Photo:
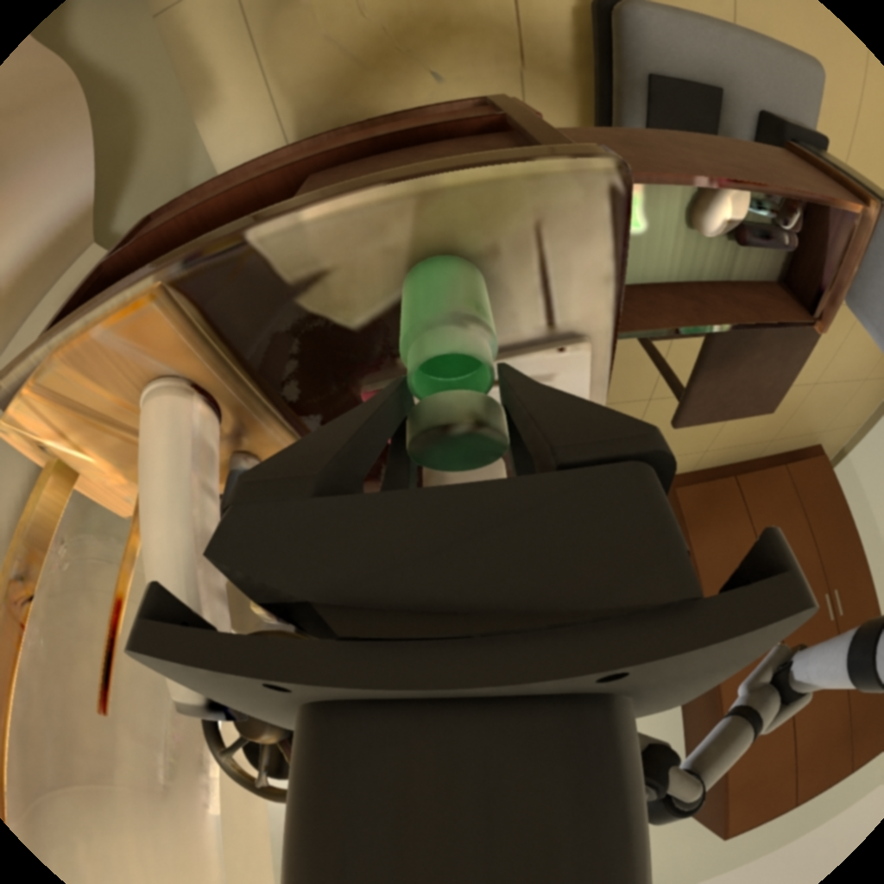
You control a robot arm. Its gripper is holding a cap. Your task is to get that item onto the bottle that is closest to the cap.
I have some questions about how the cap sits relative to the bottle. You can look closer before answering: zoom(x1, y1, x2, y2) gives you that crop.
zoom(380, 340, 540, 500)
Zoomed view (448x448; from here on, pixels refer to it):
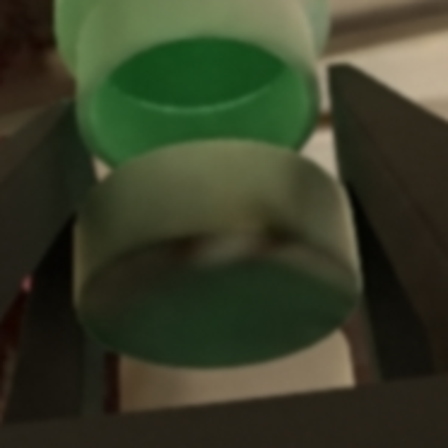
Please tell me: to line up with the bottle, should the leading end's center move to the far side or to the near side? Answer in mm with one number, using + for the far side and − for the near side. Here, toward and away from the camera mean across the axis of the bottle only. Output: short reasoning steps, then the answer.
Leading end at x=213, y=220, bottle at x=200, y=118
Gap along the axis ≈ 3.4 mm
Pushed straight on, it lands at x=211, y=195
Its miss has a component of 77.1 px to the far side
Scale that way ≈ 6.17 px/mm
Offset = 77.1 / 6.17 = 12.5 mm
Answer: -12.5
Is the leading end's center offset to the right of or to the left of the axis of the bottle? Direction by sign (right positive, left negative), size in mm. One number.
0.5
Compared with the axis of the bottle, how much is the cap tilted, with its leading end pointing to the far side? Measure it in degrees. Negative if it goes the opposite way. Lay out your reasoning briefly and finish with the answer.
If it were straight, the cap would be seen about 53° from end-on
It's seen about 57° from end-on
Its back end leans 57 - 53 = 4° to the far side, so its leading end points to the near side
Answer: -4
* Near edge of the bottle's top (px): x=192, y=27
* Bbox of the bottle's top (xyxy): [77, 28, 323, 195]
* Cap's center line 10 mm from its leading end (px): x=218, y=301
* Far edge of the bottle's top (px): x=206, y=196
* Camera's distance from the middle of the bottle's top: 11.3 cm
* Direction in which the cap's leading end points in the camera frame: [-0.04, -0.87, 0.50]
